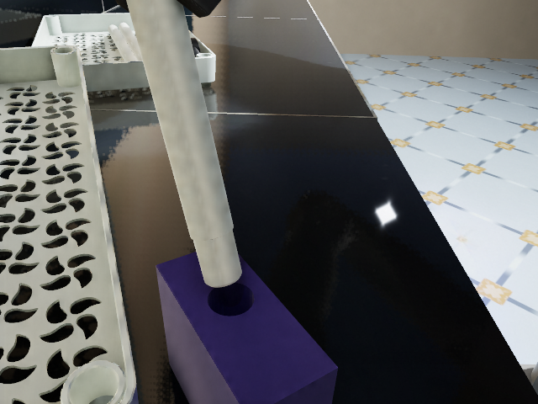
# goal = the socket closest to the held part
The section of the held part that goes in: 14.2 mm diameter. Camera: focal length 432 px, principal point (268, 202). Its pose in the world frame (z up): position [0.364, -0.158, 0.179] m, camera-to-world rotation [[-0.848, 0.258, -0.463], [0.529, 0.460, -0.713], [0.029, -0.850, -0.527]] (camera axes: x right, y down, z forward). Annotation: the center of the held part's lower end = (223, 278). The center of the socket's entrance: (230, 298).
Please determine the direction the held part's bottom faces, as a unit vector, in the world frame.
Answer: [-0.06, 0.32, -0.95]

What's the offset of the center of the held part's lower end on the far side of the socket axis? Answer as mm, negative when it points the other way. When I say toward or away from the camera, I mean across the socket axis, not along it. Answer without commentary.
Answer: 4.4

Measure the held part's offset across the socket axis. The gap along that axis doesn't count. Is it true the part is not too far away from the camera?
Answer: No

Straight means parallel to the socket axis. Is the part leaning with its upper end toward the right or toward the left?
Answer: Its upper end is leaning toward the left.

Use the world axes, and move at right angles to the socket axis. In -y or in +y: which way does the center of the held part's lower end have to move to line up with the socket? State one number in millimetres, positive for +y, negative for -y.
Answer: 4.9

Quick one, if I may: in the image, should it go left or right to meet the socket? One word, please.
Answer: right

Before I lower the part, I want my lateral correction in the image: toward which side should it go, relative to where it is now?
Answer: The right.

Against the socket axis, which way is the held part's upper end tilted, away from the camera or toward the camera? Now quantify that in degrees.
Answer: Away, 15 deg

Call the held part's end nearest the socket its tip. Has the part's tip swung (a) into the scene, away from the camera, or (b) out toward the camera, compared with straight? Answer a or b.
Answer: b

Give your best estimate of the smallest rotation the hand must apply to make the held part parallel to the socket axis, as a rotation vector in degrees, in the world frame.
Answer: [-19, -3, 0]

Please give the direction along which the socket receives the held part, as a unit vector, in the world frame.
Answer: [0.00, 0.00, -1.00]
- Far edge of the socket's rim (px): (230, 282)
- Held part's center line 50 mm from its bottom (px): (187, 131)
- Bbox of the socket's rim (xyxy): [207, 282, 254, 315]
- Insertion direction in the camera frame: [-0.03, 0.85, 0.53]
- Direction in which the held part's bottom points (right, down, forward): [0.19, 0.94, 0.30]
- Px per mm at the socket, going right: 3.0
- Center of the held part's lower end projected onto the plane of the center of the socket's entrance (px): (224, 289)
